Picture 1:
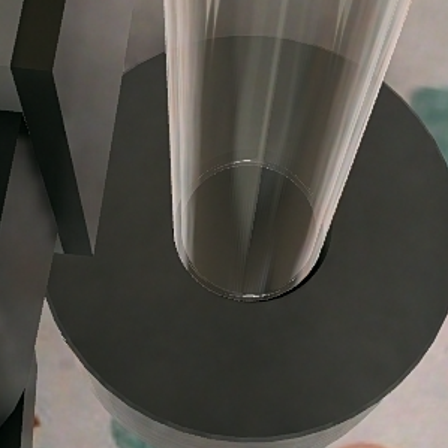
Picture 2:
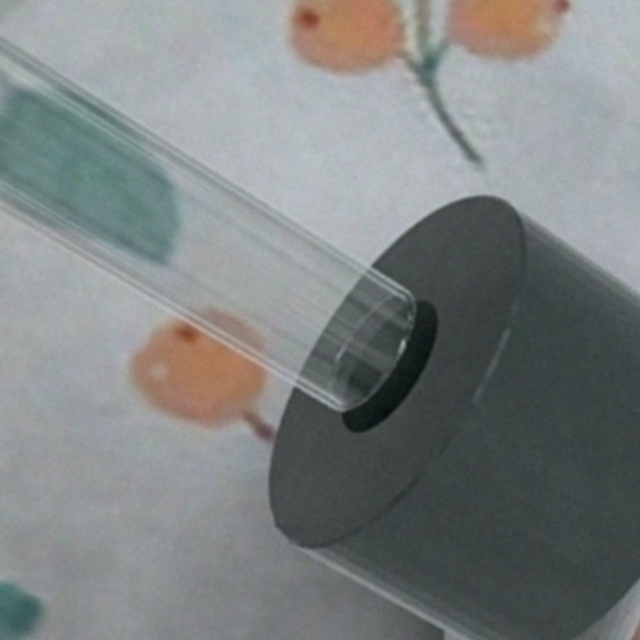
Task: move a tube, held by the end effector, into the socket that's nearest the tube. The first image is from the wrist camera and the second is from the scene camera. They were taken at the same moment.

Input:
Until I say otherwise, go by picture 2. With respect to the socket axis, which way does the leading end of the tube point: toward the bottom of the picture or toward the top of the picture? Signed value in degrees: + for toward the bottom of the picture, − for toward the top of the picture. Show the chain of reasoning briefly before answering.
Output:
Leading end at (372, 350)
50 mm back along its center line: (70, 166)
If it were straight, that would be at (73, 163)
The difference has a component of 3.8 px toward the bottom of the picture
At about 7.65 px/mm, that's 3.8 / 7.65 = 0.5 mm
Its rear end leans asin(0.5 / 50) = 1° that way, so its leading end points toward the top of the picture
Final answer: -1

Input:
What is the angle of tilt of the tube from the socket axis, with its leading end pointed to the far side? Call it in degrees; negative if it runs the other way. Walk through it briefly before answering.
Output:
If it were straight, the tube would be seen about 67° from end-on
It's seen about 67° from end-on
Its rear end leans 67 - 67 = 0°
Final answer: 0

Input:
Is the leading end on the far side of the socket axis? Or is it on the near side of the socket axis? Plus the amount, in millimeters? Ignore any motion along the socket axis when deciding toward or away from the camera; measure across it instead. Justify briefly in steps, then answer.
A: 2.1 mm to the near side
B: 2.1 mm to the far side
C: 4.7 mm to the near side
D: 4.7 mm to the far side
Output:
Picture 2: leading end at (372, 350), socket at (389, 366)
Picture 1: leading end at (248, 229), socket at (252, 223)
Let g be the gap along the axis, d the offset away from picture 2's camera, and s the offset downward in picture 2
s ≈ -0.6 mm
In picture 2 it looks 3.1 mm out along the axis: 0.91 g + 0.41 d = 3.1
In picture 1 it looks -0.8 mm out along the axis: 0.29 g + 0.85 d + 0.43 s = -0.8
Solving: g = 4.4 mm, d = -2.1 mm
Final answer: A

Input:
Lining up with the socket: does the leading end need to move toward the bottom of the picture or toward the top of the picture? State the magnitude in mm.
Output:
down, 0.6 mm
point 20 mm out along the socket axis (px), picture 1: (261, 175)
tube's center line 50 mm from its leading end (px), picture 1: (274, 66)
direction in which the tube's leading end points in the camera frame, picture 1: [-0.09, 0.37, 0.92]
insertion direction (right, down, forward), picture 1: [-0.09, 0.35, 0.93]
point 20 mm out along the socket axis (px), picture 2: (276, 296)
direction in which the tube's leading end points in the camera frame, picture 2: [0.76, 0.47, 0.46]
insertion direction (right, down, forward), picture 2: [0.75, 0.47, 0.47]
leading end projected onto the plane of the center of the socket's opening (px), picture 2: (396, 365)
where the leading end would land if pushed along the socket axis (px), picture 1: (247, 238)

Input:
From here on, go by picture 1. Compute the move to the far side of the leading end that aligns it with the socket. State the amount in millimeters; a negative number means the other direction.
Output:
2.1

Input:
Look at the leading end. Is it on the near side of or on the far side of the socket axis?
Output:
near side

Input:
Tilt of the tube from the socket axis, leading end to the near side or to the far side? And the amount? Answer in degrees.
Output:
near side, 1 degree

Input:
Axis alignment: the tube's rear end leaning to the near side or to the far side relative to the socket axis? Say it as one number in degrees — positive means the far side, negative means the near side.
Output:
1
